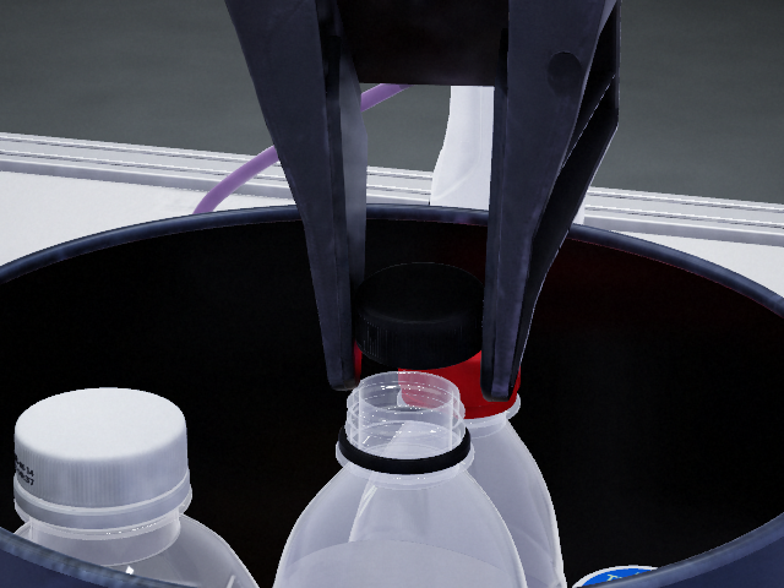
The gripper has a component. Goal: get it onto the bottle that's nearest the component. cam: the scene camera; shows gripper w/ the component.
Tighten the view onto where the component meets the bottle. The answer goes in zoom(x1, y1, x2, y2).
zoom(290, 200, 570, 480)
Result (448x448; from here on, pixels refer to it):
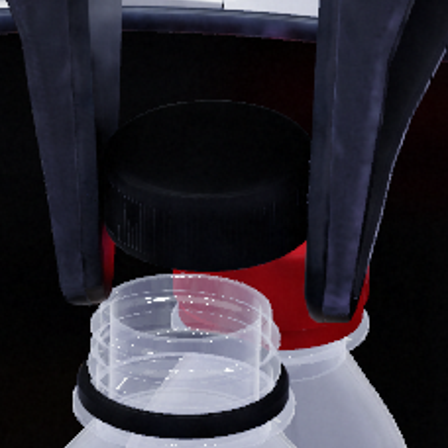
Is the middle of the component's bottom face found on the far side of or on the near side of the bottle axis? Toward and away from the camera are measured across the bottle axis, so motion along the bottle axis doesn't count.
Near side
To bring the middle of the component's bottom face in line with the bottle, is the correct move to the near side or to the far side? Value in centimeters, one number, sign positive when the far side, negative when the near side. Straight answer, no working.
0.31
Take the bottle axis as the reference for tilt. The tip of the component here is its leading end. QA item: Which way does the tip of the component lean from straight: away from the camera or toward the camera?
The tip leans 8° away from the camera.
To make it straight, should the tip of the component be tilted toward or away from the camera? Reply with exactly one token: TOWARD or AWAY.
TOWARD
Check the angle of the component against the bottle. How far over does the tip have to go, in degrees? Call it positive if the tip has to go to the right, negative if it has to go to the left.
-2°
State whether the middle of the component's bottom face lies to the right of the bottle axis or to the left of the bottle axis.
Right
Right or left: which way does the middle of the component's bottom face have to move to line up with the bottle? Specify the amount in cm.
Left, 0.33 cm
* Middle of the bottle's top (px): [185, 306]
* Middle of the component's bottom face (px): [210, 217]
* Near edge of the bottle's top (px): [184, 342]
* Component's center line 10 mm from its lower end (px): [209, 156]
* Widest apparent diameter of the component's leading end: 213 px
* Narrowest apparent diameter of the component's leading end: 107 px
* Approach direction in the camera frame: [-0.01, 0.93, 0.36]
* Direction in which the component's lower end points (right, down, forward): [0.03, 0.87, 0.49]
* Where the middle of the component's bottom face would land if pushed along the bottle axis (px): [208, 315]
